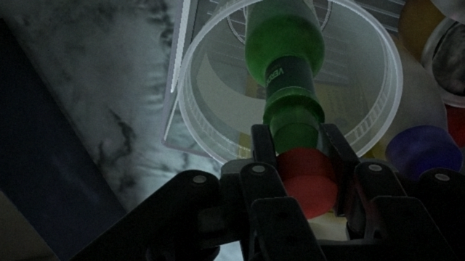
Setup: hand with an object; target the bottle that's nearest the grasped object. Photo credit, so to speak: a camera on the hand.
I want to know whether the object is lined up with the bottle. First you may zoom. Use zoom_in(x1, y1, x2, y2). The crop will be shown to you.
zoom_in(240, 80, 380, 220)
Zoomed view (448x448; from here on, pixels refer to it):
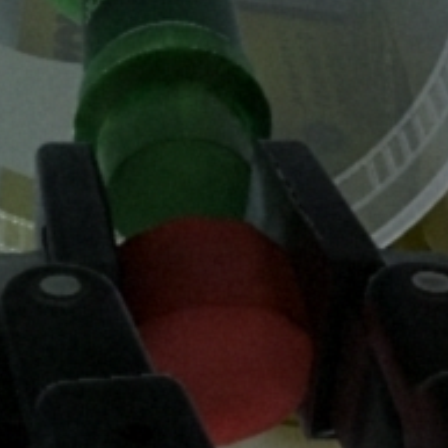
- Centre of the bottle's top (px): (180, 200)
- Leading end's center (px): (191, 291)
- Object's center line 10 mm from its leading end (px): (205, 350)
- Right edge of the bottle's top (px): (259, 191)
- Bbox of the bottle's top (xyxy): [104, 139, 258, 258]
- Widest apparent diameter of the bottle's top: 154 px
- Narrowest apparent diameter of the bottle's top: 118 px
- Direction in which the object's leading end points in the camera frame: [-0.03, -0.59, 0.81]
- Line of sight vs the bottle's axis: 39°
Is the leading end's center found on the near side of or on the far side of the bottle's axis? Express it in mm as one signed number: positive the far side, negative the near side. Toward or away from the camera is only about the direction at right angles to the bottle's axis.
-3
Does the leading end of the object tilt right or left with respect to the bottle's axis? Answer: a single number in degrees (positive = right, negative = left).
-5
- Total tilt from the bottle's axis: 5°
